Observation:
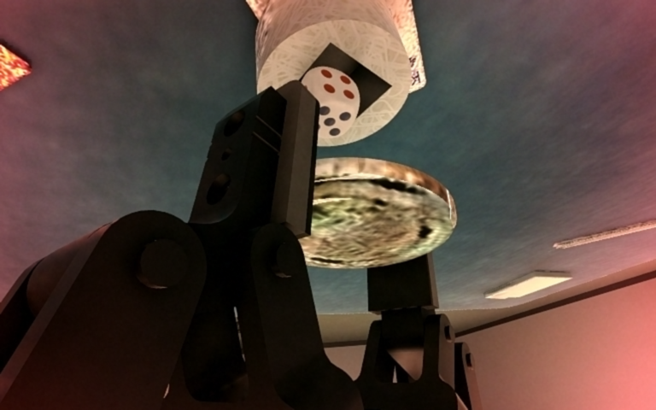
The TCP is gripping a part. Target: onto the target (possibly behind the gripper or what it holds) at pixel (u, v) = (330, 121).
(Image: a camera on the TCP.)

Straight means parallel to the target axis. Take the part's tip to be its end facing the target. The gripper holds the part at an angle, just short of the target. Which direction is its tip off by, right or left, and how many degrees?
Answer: Right, 9 degrees
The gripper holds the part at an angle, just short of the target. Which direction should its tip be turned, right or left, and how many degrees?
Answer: Left, 9 degrees
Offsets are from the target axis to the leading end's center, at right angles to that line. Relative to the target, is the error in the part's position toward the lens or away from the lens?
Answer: Away from the lens
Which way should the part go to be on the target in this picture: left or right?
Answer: right
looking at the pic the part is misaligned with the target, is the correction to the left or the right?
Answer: to the right
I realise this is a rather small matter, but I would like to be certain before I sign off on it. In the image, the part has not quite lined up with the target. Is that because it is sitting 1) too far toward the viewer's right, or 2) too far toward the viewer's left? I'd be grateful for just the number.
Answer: 2
